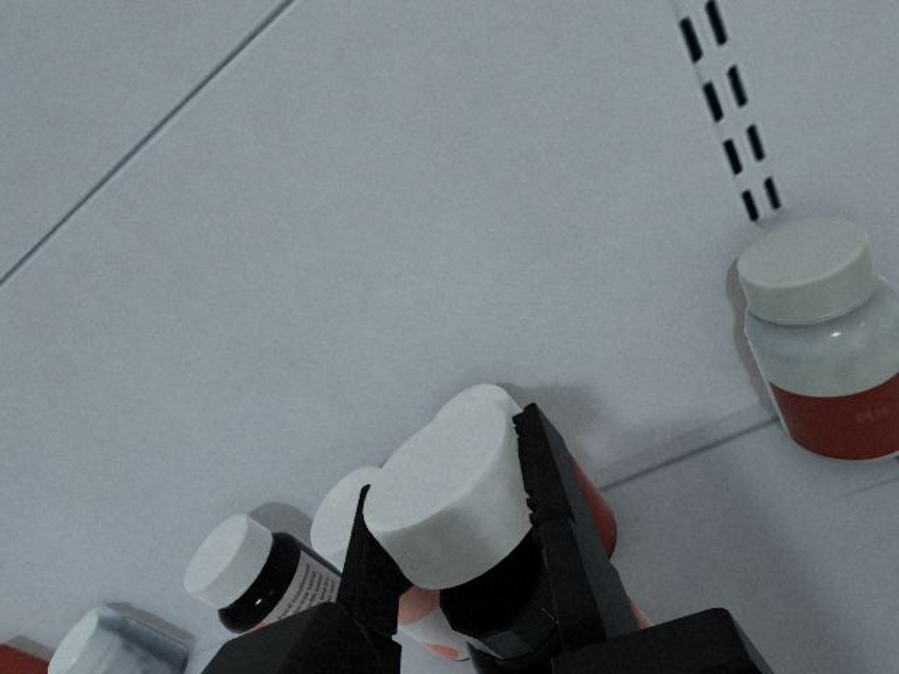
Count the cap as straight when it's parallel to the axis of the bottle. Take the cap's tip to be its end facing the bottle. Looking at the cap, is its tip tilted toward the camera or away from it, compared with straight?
toward
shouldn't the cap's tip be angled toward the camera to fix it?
no
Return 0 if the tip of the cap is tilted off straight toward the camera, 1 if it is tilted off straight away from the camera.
0
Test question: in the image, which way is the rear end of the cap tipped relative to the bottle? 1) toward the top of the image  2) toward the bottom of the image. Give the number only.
1
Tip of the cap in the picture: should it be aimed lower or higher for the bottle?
higher
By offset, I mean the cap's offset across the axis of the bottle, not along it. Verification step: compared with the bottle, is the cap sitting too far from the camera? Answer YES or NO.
NO
